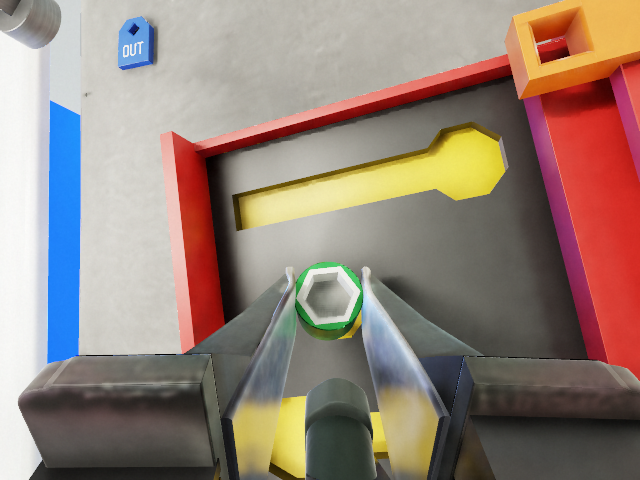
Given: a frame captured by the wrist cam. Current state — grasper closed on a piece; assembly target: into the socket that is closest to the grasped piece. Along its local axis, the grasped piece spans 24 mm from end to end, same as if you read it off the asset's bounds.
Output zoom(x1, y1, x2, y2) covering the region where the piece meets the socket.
zoom(280, 240, 410, 370)
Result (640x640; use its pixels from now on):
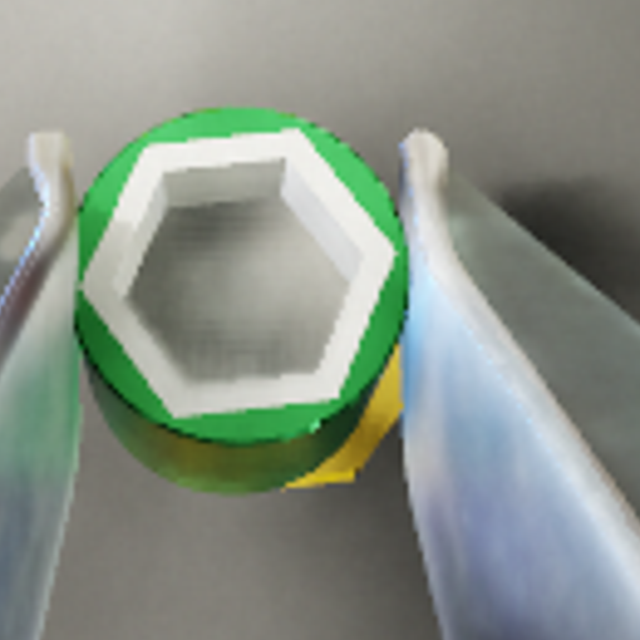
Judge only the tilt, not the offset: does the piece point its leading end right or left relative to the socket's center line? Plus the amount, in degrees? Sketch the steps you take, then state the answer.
Leading end at (232, 345)
20 mm back along its center line: (237, 284)
If it were straight, that would be at (156, 368)
The difference has a component of 74.4 px right
At about 14.81 px/mm, that's 74.4 / 14.81 = 5.0 mm
Its tail end leans asin(5.0 / 20) = 14° that way, so its leading end points left
Answer: 14° left
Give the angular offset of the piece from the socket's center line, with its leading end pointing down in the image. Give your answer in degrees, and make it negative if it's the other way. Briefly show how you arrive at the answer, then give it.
Leading end at (232, 345)
20 mm back along its center line: (237, 284)
If it were straight, that would be at (156, 368)
The difference has a component of 84.7 px up in the image
At about 15.54 px/mm, that's 84.7 / 15.54 = 5.5 mm
Its tail end leans asin(5.5 / 20) = 16° that way, so its leading end points down in the image
Answer: +16
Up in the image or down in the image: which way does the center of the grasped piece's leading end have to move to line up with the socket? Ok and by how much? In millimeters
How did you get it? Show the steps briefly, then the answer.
Leading end at (232, 345), socket at (265, 332)
Gap along the axis ≈ 8.2 mm
Pushed straight in, it lands at (257, 338)
Its miss has a component of 5.8 px down in the image
Scale that way ≈ 12.77 px/mm
Offset = 5.8 / 12.77 = 0.5 mm
Answer: 0.5 mm up
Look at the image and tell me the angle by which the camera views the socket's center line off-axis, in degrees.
14
